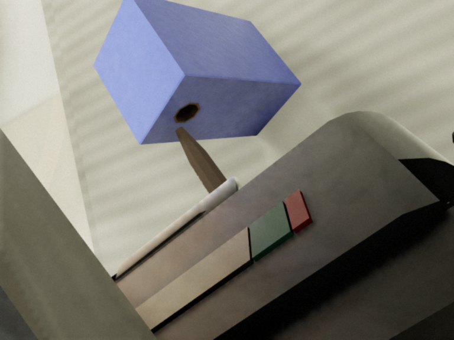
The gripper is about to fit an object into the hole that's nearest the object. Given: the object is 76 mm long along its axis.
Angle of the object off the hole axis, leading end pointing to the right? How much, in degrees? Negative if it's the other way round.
-1.4

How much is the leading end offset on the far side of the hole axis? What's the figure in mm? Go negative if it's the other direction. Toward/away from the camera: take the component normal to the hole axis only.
1

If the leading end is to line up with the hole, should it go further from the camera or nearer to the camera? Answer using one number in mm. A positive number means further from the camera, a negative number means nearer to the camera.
-1
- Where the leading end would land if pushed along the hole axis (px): (174, 122)

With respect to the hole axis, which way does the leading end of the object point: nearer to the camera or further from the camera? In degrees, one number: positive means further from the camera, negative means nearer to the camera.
-6.7
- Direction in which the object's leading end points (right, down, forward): [-0.55, -0.80, 0.24]
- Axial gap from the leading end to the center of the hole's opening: 3 mm
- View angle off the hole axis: 59.9 degrees
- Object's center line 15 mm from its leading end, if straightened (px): (200, 163)
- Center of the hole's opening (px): (187, 113)
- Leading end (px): (178, 128)
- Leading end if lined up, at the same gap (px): (191, 119)
